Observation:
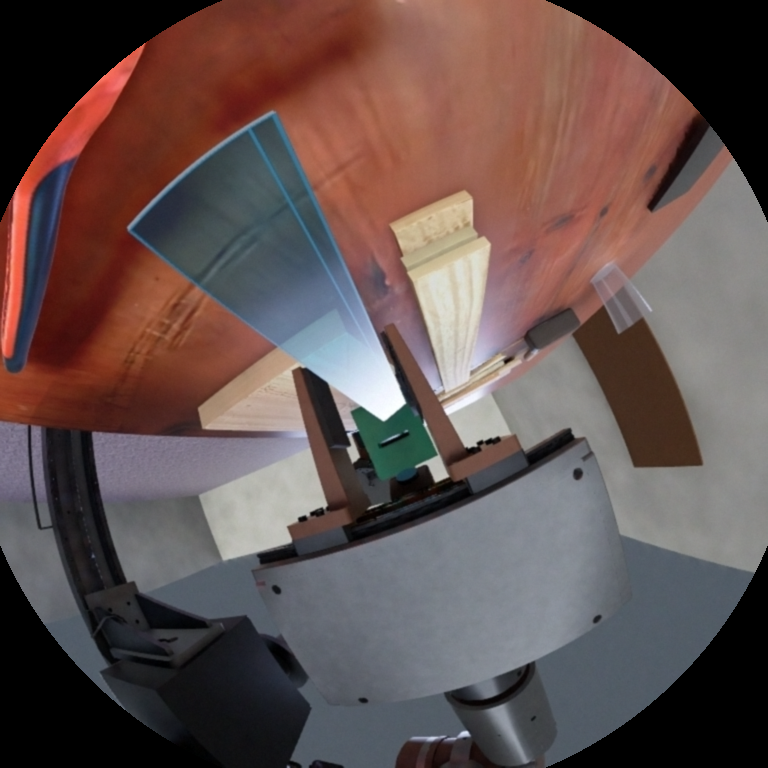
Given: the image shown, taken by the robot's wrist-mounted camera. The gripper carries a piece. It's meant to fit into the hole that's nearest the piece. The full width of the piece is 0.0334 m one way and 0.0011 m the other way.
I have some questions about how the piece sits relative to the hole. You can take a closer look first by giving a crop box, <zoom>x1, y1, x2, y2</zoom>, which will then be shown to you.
<zoom>350, 360, 480, 490</zoom>
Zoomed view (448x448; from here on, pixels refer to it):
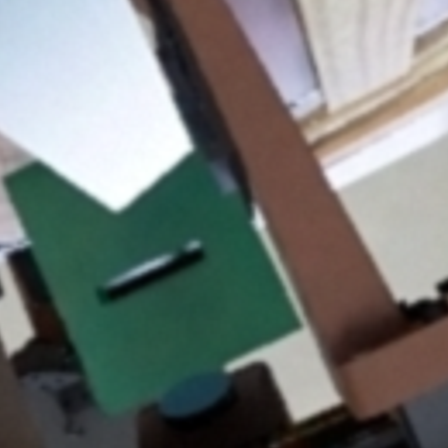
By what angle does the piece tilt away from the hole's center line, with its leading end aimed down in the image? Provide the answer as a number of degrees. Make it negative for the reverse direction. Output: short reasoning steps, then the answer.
Leading end at [153, 178]
50 mm back along its center line: [135, 156]
If it were straight, that would be at [133, 156]
The difference has a component of 0.4 px up in the image
At about 3.43 px/mm, that's 0.4 / 3.43 = 0.1 mm
Its tail end leans asin(0.1 / 50) = 0° that way
So: 0
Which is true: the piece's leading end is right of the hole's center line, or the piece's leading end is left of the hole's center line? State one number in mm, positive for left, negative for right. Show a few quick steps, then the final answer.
Leading end at [153, 178], hole at [149, 273]
Gap along the axis ≈ 2.5 mm
Pushed straight in, it lands at [154, 179]
Its miss has a component of 5.0 px right
Scale that way ≈ 2.94 px/mm
Offset = 5.0 / 2.94 = 1.7 mm
So: -1.7
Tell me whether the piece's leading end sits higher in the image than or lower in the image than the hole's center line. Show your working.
Leading end at [153, 178], hole at [149, 273]
Gap along the axis ≈ 2.5 mm
Pushed straight in, it lands at [154, 179]
Its miss has a component of 94.3 px up in the image
Scale that way ≈ 2.94 px/mm
Offset = 94.3 / 2.94 = 32.1 mm
So: higher
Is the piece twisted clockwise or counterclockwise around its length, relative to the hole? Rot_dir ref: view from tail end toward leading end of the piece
counterclockwise
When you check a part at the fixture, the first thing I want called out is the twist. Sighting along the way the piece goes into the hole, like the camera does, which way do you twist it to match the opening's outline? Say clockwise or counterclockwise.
clockwise
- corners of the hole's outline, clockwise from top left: [93, 288], [198, 240], [206, 258], [101, 306]
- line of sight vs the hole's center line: 7°
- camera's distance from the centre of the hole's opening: 33.4 cm
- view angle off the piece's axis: 10°
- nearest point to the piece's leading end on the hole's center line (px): [149, 273]
